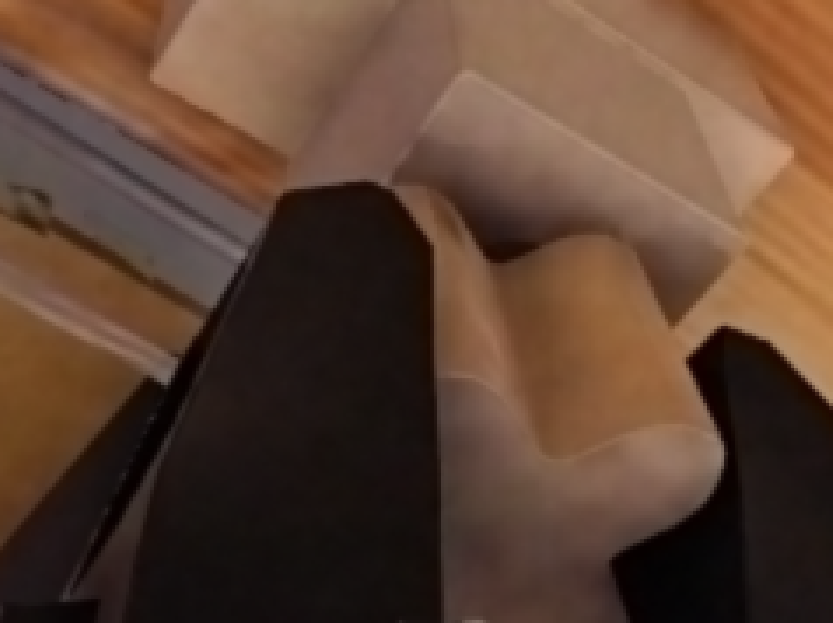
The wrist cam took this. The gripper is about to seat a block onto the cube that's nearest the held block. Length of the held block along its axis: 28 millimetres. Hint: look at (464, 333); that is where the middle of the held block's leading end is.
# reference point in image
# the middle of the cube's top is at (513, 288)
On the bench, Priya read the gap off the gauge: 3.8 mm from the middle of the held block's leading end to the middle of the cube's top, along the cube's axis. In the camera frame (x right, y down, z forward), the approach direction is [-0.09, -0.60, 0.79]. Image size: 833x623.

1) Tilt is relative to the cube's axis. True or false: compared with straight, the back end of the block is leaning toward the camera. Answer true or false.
true

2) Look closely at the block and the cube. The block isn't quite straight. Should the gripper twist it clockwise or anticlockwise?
clockwise

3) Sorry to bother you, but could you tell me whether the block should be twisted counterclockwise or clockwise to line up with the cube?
Clockwise

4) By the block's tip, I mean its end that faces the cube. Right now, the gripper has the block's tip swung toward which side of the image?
Left

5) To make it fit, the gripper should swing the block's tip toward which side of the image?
Right

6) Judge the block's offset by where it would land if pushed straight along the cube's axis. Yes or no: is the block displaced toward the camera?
No

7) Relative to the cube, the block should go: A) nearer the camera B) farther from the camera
A

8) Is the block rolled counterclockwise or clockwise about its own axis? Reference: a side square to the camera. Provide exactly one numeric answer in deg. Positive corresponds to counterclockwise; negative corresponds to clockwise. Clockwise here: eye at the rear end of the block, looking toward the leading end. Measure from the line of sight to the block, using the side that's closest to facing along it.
-31.3
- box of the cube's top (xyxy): [272, 66, 757, 470]
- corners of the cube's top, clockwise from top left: (464, 66), (757, 243), (554, 470), (272, 333)
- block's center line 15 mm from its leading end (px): (489, 436)
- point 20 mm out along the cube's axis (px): (541, 434)
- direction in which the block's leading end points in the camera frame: [-0.14, -0.55, 0.82]
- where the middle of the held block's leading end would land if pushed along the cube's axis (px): (461, 308)
